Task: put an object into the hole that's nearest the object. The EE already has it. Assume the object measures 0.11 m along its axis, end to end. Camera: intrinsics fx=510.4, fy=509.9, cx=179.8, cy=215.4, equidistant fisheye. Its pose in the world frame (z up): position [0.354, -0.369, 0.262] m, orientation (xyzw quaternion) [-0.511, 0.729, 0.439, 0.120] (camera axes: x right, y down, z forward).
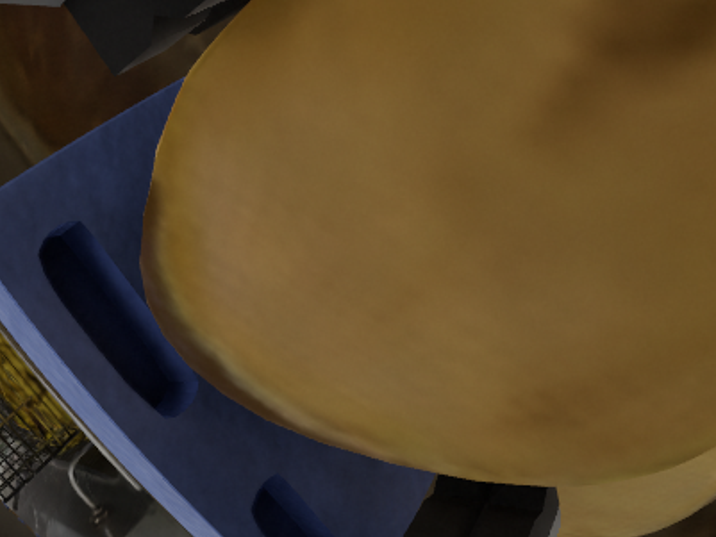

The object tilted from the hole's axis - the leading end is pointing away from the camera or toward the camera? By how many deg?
5 degrees away
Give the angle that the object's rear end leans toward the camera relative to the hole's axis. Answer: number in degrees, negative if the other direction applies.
5
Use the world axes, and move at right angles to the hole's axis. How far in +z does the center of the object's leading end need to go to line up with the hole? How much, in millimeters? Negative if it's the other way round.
6.3
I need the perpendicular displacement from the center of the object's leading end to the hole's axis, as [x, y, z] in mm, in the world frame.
[9.2, 2.0, 6.3]
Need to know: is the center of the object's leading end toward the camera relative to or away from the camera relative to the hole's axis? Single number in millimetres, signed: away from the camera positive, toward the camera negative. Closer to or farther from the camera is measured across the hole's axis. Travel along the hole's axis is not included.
10.3
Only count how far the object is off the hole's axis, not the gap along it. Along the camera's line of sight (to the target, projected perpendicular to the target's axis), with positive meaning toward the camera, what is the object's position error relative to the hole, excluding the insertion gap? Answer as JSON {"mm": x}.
{"mm": -10.3}
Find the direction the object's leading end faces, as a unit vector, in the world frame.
[-0.26, 0.96, -0.07]
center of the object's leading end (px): [182, 338]
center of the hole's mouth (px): [121, 324]
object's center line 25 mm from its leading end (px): [256, 327]
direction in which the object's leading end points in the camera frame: [-0.46, 0.28, 0.85]
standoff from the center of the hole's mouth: 5.1 mm
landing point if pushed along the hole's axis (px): [169, 340]
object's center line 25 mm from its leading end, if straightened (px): [266, 326]
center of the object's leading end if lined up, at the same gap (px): [132, 321]
